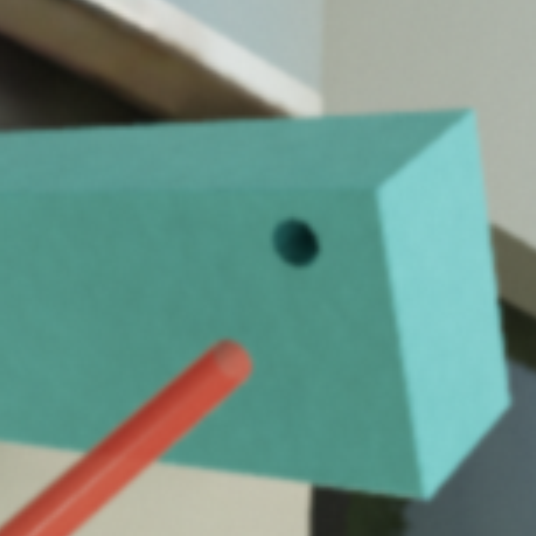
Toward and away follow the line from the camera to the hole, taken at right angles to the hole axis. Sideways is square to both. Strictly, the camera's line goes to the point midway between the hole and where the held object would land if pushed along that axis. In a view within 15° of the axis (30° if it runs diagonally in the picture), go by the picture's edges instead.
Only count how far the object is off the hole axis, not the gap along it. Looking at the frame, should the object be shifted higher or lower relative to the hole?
Higher

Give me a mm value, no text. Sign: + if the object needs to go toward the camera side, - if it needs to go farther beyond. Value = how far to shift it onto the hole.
-3

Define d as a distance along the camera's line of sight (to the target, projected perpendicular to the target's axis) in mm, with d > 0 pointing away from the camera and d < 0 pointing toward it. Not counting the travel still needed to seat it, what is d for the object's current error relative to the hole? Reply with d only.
-3

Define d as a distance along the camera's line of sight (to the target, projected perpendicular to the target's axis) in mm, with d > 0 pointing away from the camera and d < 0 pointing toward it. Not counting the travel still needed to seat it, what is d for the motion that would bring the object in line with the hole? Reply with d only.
3

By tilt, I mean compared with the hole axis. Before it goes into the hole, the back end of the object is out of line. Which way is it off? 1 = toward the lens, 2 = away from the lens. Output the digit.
2

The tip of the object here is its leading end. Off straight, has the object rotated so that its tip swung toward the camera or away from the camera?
Toward the camera

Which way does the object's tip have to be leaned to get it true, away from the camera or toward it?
Away
